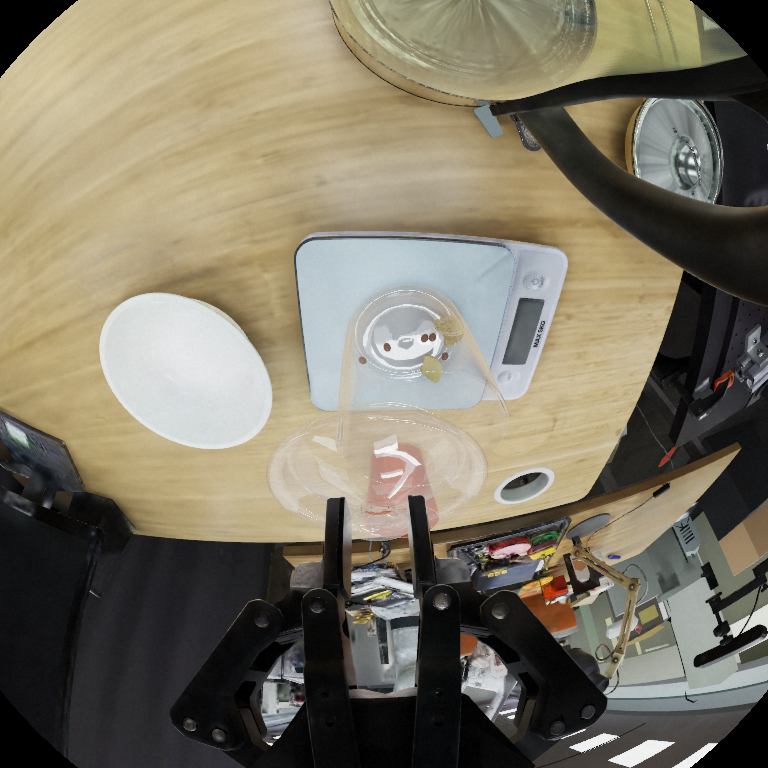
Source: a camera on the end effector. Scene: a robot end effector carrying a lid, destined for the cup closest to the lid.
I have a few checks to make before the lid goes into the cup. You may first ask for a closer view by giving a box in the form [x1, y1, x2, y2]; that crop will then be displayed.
[170, 230, 570, 630]
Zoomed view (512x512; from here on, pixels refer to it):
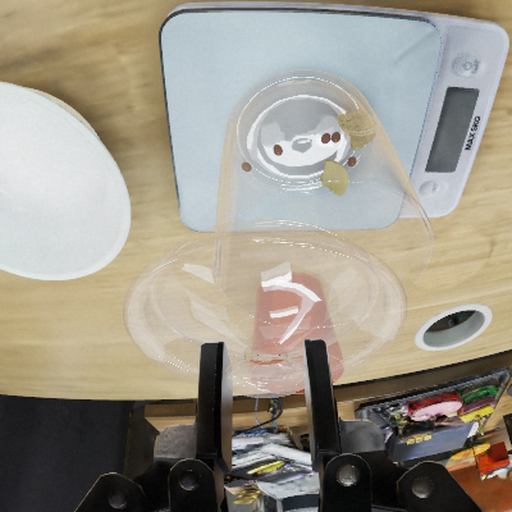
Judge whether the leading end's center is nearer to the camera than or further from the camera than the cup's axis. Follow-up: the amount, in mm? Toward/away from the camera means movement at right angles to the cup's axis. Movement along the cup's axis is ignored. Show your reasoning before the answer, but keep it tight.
Leading end at (264, 301), cup at (325, 268)
Gap along the axis ≈ 20.4 mm
Pushed straight in, it lands at (262, 257)
Its miss has a component of 17.9 px nearer to the camera
Scale that way ≈ 1.7 px/mm
Offset = 17.9 / 1.7 = 10.5 mm
So: nearer, 10.5 mm
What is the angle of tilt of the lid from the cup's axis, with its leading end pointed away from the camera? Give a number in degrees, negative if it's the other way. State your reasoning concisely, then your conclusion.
If it were straight, the lid would be seen about 54° from end-on
It's seen about 54° from end-on
Its tail end leans 54 - 54 = 0°
So: 0
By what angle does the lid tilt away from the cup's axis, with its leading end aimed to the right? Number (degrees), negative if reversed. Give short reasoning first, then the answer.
Leading end at (264, 301)
30 mm back along its center line: (267, 380)
If it were straight, that would be at (268, 380)
The difference has a component of 1.8 px to the left
At about 3.3 px/mm, that's 1.8 / 3.3 = 0.5 mm
Its tail end leans asin(0.5 / 30) = 1° that way, so its leading end points to the right
So: 1
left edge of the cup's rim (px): (218, 280)
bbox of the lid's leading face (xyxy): [148, 216, 379, 357]
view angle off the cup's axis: 51 deg
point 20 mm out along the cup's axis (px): (333, 309)
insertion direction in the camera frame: [-0.05, -0.64, 0.76]
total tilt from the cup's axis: 1 deg
